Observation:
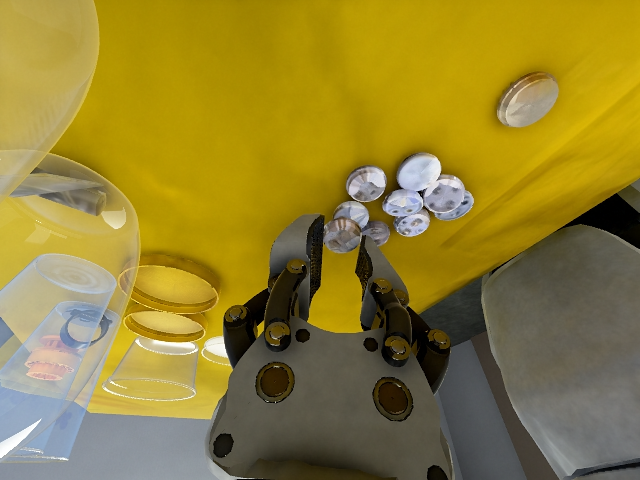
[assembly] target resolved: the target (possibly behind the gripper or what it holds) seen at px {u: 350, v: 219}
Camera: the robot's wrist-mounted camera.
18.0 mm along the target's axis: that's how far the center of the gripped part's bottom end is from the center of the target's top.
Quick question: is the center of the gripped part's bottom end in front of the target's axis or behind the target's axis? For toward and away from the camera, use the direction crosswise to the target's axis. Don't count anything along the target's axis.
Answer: In front
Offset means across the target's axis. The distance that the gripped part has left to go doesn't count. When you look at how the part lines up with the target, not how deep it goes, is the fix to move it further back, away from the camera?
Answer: Yes
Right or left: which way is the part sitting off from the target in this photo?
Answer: left
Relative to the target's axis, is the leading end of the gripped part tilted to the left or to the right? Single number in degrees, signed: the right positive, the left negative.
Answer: -1
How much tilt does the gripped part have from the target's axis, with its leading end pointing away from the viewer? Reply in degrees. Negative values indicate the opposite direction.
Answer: 9
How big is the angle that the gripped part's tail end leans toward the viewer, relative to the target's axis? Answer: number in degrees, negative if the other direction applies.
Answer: 9
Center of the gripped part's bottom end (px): (341, 233)
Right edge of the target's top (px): (369, 217)
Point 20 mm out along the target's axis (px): (353, 240)
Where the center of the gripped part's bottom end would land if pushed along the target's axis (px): (339, 214)
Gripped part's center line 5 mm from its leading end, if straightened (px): (342, 239)
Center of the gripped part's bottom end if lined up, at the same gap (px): (353, 238)
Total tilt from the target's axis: 9°
